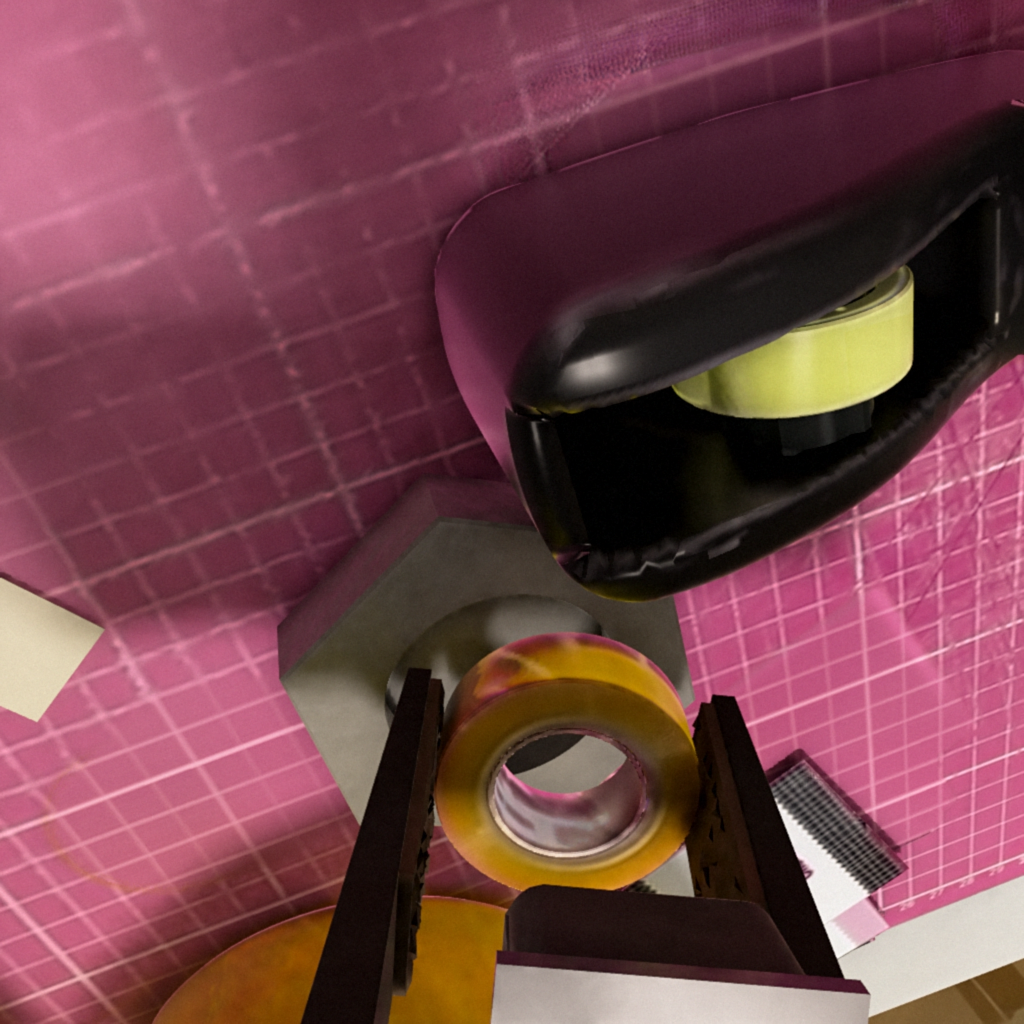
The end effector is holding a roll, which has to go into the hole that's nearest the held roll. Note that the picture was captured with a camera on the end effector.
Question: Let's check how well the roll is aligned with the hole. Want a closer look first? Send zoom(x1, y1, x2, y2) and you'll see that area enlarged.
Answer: zoom(190, 400, 670, 880)
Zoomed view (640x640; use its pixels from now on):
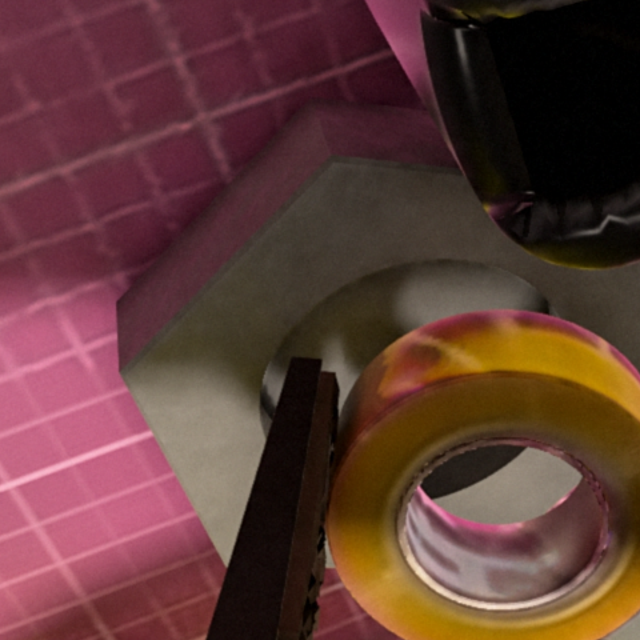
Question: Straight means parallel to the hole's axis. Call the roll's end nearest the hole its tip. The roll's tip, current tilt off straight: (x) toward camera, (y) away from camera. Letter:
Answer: y
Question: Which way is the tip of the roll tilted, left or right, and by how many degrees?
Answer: Right, 11 degrees
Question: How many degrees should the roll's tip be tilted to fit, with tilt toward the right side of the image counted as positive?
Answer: -11°
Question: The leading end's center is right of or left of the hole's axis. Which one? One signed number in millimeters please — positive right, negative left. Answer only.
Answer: 7.7
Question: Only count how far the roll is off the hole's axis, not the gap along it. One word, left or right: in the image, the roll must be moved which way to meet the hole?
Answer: left
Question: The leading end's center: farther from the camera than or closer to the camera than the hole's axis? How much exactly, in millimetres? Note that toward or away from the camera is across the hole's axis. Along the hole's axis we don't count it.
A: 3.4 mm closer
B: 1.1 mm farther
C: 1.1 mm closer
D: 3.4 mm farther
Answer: C
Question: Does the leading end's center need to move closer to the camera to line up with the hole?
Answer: No
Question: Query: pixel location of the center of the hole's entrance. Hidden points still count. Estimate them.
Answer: [418, 389]
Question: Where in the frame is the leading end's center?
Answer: [498, 451]
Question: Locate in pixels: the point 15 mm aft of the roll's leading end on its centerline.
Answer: [503, 522]
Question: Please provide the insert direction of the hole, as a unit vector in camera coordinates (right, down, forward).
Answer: [-0.23, -0.50, 0.83]
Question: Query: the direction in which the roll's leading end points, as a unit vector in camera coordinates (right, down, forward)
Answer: [0.01, -0.38, 0.92]
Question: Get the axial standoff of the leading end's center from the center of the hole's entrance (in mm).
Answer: 18.1 mm
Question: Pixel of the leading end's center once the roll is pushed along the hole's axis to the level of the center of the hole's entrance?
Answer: [464, 366]
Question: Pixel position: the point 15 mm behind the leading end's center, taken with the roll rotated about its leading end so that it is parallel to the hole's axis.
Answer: [530, 533]
